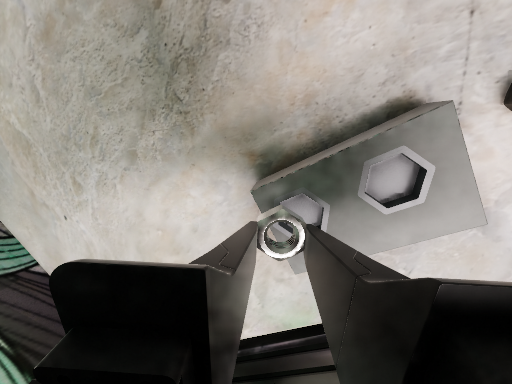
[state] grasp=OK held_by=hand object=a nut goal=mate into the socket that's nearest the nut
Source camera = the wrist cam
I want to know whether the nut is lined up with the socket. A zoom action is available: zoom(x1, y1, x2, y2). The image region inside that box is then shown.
zoom(250, 150, 380, 280)
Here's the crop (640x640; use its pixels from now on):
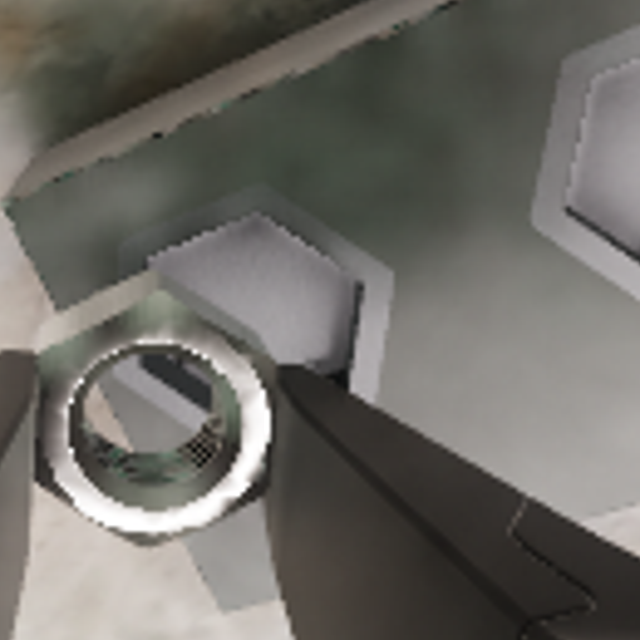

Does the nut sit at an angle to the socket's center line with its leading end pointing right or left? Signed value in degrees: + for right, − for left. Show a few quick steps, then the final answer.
Leading end at (145, 385)
10 mm back along its center line: (152, 418)
If it were straight, that would be at (134, 434)
The difference has a component of 16.3 px right
At about 10.0 px/mm, that's 16.3 / 10.0 = 1.6 mm
Its tail end leans asin(1.6 / 10) = 9° that way, so its leading end points left
Final answer: -9

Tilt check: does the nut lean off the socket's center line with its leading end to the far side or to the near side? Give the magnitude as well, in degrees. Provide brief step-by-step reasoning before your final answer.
Leading end at (145, 385)
10 mm back along its center line: (152, 418)
If it were straight, that would be at (134, 434)
The difference has a component of 17.4 px to the near side
At about 8.53 px/mm, that's 17.4 / 8.53 = 2.0 mm
Its tail end leans asin(2.0 / 10) = 12° that way, so its leading end points to the far side
Final answer: 12° to the far side

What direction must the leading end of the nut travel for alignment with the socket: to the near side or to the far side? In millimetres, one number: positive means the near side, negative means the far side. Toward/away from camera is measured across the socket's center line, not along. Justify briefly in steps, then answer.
Leading end at (145, 385), socket at (246, 326)
Gap along the axis ≈ 23.5 mm
Pushed straight in, it lands at (165, 296)
Its miss has a component of 17.6 px to the near side
Scale that way ≈ 6.9 px/mm
Offset = 17.6 / 6.9 = 2.6 mm
Final answer: -2.6
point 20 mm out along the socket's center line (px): (243, 405)
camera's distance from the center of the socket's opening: 13.6 cm
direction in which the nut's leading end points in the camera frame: [0.04, -0.16, 0.99]
